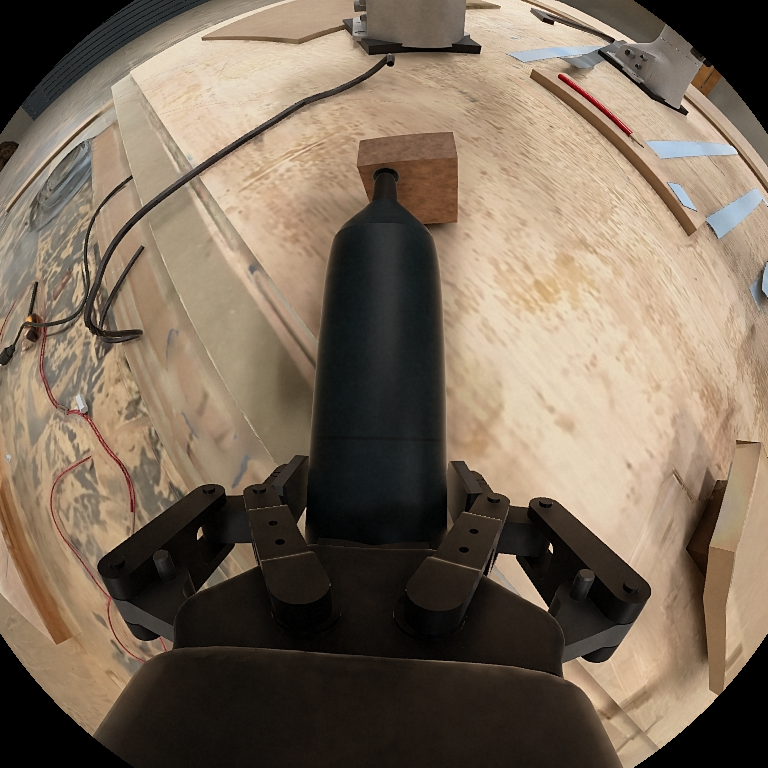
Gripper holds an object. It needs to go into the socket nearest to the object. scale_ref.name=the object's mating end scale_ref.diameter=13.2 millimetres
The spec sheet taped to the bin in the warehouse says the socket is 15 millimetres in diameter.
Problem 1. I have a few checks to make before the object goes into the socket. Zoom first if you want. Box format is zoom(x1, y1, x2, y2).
zoom(310, 130, 430, 250)
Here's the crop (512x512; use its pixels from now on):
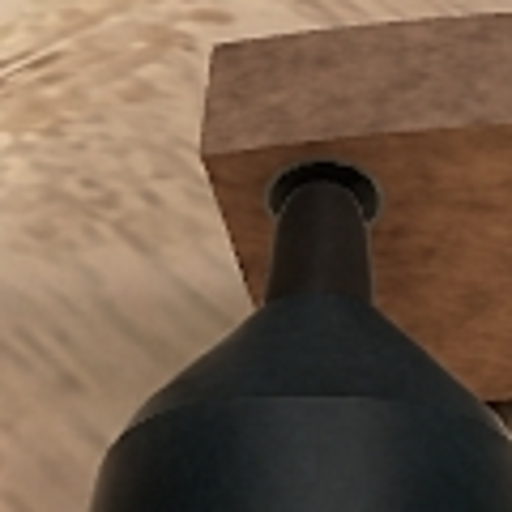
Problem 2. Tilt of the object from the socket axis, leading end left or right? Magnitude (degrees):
0°
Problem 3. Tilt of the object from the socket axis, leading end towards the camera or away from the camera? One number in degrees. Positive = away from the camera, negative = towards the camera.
4
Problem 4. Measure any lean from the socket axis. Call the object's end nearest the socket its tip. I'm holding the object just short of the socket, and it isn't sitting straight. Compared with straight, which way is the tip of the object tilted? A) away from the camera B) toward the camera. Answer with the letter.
A
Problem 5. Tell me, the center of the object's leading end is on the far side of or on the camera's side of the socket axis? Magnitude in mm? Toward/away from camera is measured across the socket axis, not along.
1.7 mm to the camera's side
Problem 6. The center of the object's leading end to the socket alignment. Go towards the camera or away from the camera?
away
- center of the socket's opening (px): (324, 200)
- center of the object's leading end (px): (322, 208)
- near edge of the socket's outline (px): (325, 161)
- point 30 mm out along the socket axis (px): (318, 356)
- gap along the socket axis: 3.4 mm
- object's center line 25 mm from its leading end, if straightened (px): (317, 339)
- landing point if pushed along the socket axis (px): (322, 192)
